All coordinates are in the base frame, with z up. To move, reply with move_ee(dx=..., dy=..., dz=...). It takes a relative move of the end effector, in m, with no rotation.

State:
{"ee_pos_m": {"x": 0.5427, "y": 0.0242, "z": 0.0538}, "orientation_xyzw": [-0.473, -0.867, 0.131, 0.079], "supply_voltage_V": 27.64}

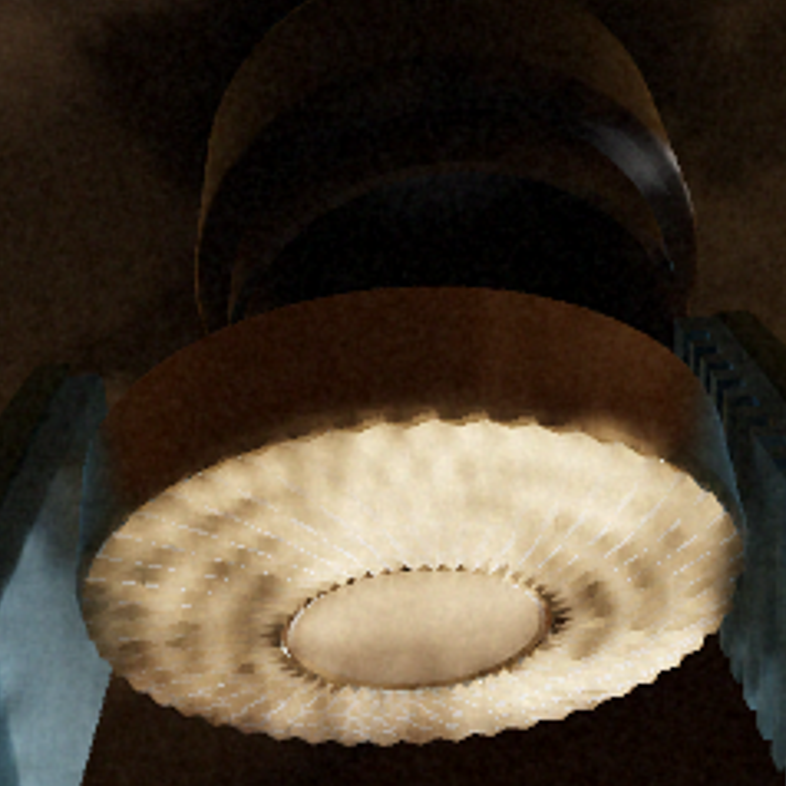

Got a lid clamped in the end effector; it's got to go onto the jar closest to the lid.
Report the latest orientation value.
[-0.473, -0.867, 0.131, 0.079]
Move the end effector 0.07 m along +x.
move_ee(dx=0.0700, dy=0.0000, dz=0.0000)
